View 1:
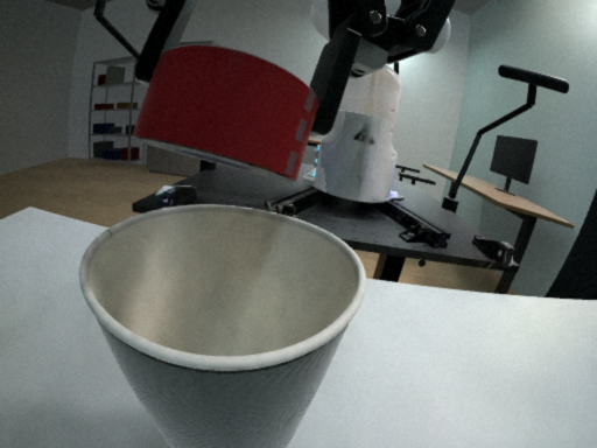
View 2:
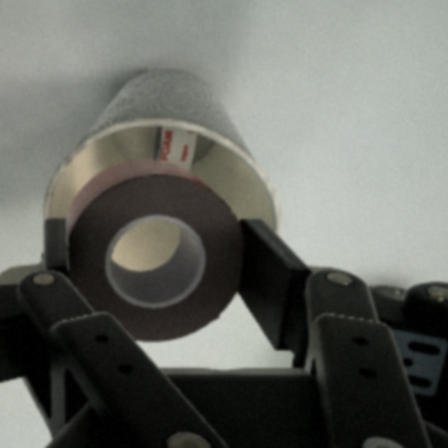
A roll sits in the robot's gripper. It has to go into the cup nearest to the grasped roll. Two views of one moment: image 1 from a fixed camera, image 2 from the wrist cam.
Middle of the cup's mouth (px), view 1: (223, 251)
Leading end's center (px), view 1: (214, 160)
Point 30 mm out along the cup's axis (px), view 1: (229, 152)
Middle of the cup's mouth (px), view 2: (155, 227)
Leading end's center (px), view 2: (142, 236)
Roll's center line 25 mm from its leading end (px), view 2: (155, 262)
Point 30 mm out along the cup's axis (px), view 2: (152, 269)
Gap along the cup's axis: 26.0 mm
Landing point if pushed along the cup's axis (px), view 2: (146, 202)
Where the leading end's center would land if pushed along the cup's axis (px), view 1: (210, 237)
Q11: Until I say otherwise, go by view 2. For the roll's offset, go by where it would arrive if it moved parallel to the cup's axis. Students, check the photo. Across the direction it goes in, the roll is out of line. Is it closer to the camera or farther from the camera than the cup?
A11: Closer
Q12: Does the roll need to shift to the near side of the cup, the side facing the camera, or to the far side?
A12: far
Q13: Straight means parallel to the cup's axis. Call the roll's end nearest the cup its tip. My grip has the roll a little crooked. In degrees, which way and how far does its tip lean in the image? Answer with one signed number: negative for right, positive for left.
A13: 11°
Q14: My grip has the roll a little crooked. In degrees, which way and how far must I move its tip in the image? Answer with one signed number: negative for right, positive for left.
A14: -11°
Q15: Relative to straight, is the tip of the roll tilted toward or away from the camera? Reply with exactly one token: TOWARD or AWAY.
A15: AWAY
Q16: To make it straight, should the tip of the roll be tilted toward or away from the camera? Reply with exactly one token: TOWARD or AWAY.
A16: TOWARD
